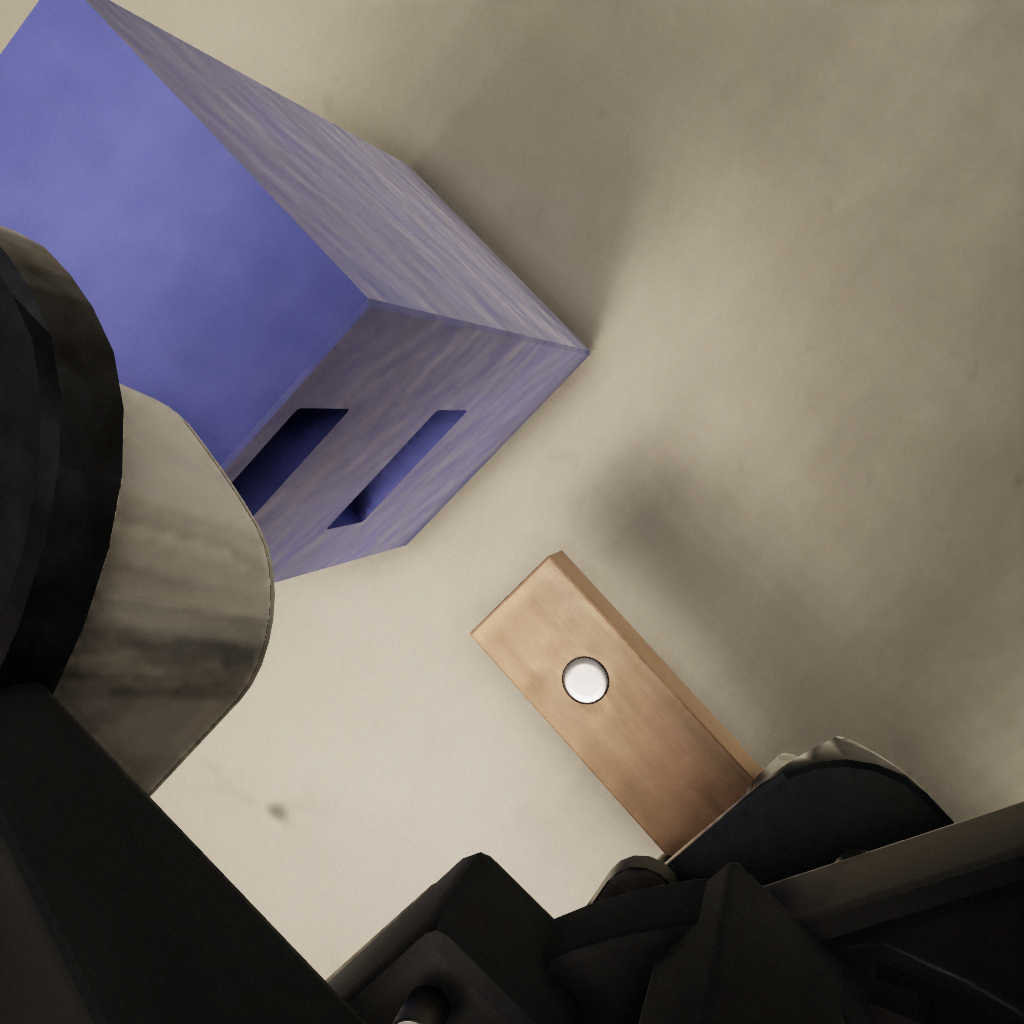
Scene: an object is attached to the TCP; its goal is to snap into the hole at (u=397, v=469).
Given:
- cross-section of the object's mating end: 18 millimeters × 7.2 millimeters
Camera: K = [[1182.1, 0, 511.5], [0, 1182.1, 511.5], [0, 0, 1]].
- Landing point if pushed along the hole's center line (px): (415, 483)
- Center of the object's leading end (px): (515, 591)
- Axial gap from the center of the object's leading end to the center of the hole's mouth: 23 mm
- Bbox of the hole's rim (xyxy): [325, 409, 467, 529]
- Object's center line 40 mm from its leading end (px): (698, 792)

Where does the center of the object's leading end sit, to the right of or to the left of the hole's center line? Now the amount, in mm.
0 mm
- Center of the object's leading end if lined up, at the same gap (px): (506, 586)

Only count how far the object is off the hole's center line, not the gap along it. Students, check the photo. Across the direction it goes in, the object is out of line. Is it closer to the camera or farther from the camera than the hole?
Farther

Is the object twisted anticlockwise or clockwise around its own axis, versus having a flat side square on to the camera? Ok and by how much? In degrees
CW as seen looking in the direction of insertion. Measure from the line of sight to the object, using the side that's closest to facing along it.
Anticlockwise, 19°
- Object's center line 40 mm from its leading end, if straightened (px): (700, 790)

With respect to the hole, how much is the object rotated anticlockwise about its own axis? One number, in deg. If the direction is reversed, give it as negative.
1

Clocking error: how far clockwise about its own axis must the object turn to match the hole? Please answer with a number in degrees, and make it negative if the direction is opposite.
1
